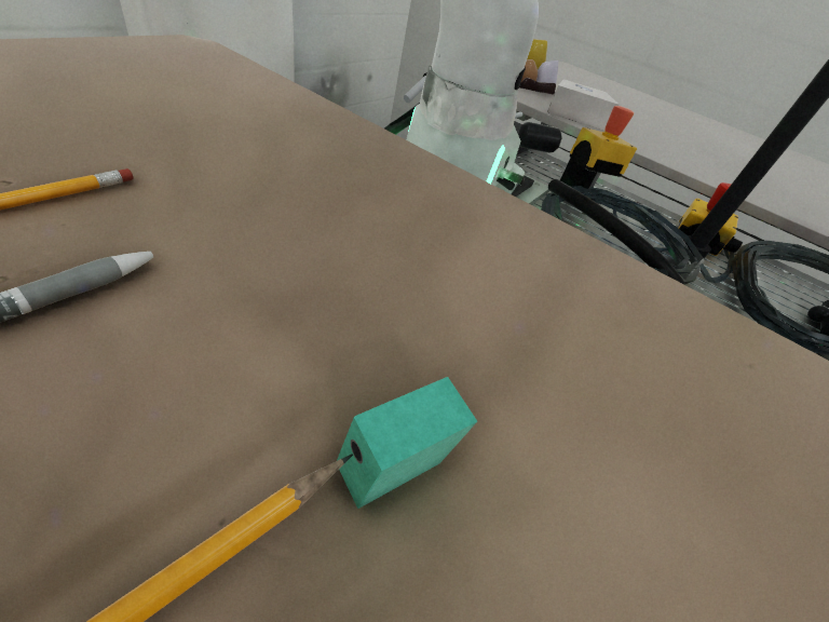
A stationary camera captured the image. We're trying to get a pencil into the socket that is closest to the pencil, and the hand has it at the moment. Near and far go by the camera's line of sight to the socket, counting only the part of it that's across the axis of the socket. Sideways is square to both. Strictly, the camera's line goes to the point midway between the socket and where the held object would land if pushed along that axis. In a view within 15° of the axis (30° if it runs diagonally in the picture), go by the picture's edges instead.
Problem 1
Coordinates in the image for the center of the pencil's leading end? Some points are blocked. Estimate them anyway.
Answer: (352, 454)
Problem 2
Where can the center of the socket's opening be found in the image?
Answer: (356, 451)
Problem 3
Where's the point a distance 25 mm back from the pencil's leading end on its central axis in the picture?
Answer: (276, 507)
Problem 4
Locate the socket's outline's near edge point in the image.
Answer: (359, 449)
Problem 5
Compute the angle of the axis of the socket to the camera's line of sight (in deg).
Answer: 72.0
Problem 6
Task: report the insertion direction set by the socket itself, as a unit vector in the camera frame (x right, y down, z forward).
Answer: [0.82, -0.25, 0.52]
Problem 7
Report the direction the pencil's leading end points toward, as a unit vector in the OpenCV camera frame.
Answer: [0.73, -0.38, 0.56]
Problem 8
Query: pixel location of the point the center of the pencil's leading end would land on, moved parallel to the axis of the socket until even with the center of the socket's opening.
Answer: (358, 451)
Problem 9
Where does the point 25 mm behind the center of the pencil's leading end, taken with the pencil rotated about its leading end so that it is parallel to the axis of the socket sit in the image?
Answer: (270, 493)
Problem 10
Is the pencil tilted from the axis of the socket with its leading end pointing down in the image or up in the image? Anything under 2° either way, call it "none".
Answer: Up
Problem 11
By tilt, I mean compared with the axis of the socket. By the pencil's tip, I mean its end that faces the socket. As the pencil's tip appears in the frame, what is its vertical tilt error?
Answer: Tip tilted up
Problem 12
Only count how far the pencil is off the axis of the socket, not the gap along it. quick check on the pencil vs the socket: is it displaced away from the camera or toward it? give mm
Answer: toward the camera, 1.9 mm
